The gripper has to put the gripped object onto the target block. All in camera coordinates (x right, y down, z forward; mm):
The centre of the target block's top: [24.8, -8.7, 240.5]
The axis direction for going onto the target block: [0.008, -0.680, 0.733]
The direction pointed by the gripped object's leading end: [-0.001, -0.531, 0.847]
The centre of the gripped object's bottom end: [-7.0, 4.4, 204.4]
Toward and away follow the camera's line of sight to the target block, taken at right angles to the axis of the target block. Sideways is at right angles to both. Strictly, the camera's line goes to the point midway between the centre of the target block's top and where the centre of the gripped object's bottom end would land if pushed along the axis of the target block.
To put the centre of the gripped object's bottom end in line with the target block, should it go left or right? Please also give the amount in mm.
30.7 mm right
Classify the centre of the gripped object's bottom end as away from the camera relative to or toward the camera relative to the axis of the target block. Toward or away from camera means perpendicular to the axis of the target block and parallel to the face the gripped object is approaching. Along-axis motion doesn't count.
toward
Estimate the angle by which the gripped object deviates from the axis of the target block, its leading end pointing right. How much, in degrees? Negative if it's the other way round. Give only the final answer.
-1
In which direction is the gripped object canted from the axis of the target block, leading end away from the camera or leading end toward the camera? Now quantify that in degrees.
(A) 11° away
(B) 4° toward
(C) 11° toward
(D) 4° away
A
